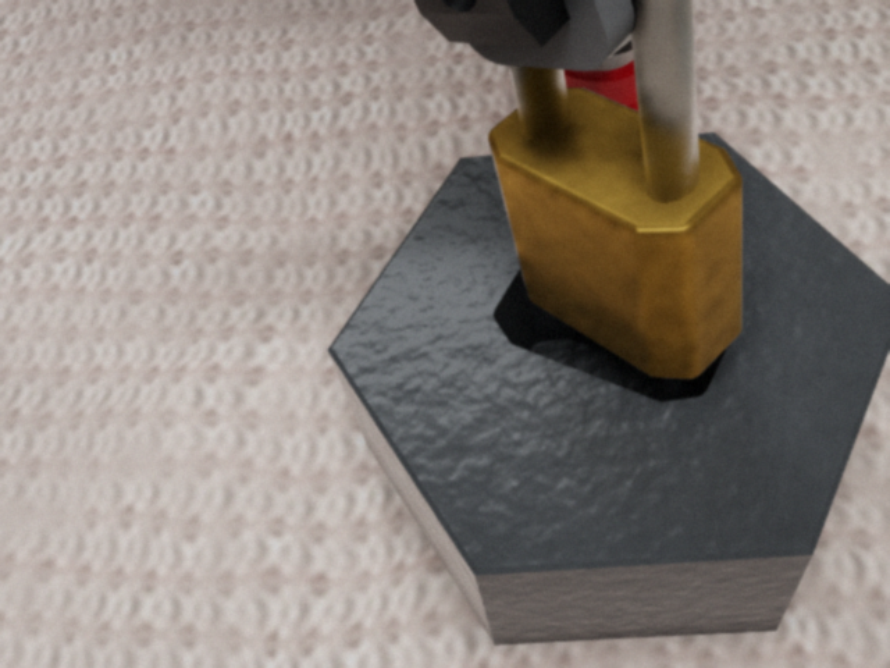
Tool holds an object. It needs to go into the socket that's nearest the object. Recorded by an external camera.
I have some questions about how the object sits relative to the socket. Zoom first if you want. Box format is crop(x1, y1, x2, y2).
crop(380, 0, 890, 510)
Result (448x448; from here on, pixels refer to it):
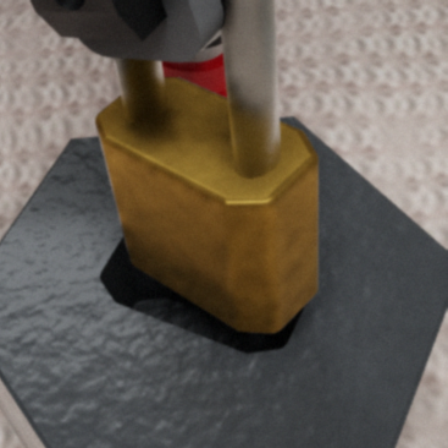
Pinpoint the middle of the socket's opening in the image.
(201, 284)
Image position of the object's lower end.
(217, 266)
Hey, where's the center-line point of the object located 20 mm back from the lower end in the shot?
(206, 187)
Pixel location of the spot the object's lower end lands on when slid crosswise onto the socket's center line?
(202, 259)
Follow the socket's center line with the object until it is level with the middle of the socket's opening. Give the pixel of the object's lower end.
(216, 291)
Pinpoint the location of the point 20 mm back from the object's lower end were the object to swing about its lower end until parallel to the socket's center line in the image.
(220, 194)
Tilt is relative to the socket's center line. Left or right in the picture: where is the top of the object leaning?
Left
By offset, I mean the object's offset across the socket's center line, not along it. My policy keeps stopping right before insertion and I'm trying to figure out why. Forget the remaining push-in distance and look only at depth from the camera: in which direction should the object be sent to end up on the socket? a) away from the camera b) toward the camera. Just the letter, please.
a
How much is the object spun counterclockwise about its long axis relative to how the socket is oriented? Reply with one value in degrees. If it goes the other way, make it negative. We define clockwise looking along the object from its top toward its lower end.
-17
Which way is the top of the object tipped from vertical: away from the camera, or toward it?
away
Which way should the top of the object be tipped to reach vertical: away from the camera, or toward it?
toward
